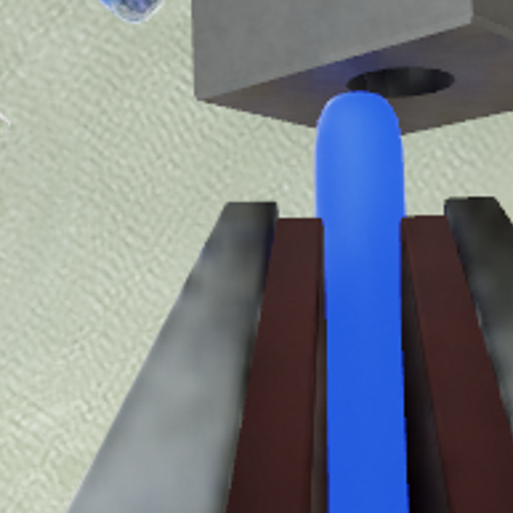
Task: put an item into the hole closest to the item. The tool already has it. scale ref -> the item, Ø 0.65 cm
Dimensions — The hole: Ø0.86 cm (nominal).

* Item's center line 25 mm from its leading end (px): (366, 433)
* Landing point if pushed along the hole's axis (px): (356, 72)
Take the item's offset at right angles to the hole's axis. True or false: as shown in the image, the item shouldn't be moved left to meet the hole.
True
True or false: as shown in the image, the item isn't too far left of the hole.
False
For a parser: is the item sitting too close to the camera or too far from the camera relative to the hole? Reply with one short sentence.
It is too close to the camera.
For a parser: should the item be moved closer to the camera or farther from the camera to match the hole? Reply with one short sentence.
It should be moved farther from the camera.
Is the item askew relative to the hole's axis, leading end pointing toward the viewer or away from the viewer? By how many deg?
Away, 15°
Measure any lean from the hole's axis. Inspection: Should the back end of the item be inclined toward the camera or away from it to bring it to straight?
The back end should be inclined 15° away from the camera.
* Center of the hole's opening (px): (400, 83)
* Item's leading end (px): (357, 102)
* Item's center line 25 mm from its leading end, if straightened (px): (371, 442)
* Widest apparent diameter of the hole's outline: 109 px
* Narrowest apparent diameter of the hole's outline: 30 px
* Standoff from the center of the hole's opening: 2.3 mm
